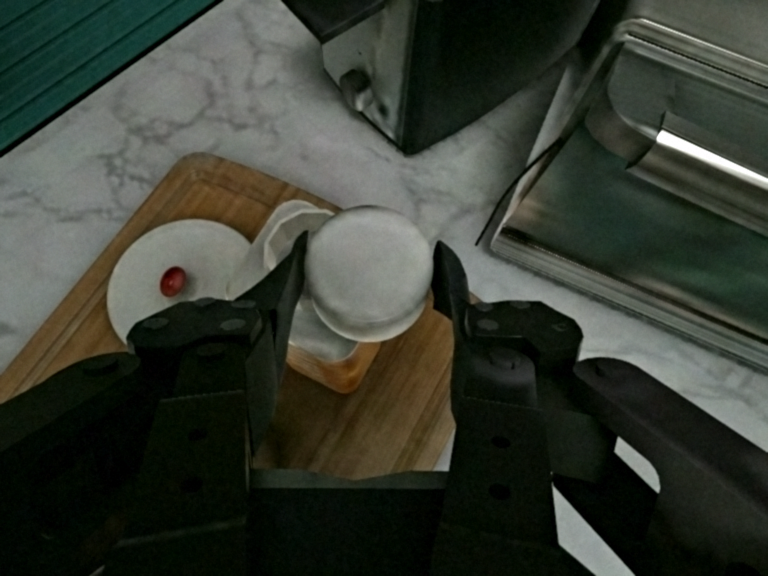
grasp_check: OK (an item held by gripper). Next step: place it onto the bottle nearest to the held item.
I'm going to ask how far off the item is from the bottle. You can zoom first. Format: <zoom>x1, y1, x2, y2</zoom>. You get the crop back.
<zoom>220, 120, 560, 460</zoom>
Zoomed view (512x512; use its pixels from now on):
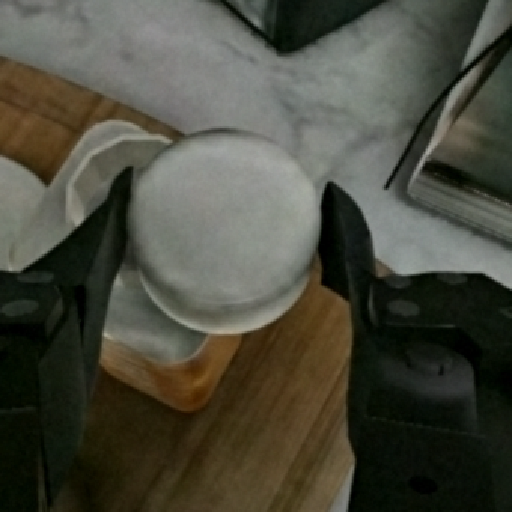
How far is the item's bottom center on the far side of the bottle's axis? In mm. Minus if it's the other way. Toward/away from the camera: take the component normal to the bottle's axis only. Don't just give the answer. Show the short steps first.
Bottom at (225, 247), bottle at (139, 200)
Gap along the axis ≈ 3.9 mm
Pushed straight on, it lands at (225, 252)
Its miss has a component of 61.5 px toward the camera
Scale that way ≈ 3.85 px/mm
Offset = 61.5 / 3.85 = 16.0 mm
Final answer: -16.0
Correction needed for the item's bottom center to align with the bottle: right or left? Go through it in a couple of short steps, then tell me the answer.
Bottom at (225, 247), bottle at (139, 200)
Gap along the axis ≈ 3.9 mm
Pushed straight on, it lands at (225, 252)
Its miss has a component of 78.5 px right
Scale that way ≈ 4.1 px/mm
Offset = 78.5 / 4.1 = 19.1 mm
Final answer: left
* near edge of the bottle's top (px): (147, 272)
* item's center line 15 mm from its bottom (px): (225, 225)
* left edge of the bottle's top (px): (63, 208)
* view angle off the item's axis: 19 deg
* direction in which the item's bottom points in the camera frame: [-0.03, 0.31, 0.95]
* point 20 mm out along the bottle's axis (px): (131, 166)
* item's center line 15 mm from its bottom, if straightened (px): (226, 226)
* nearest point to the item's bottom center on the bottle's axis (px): (138, 194)
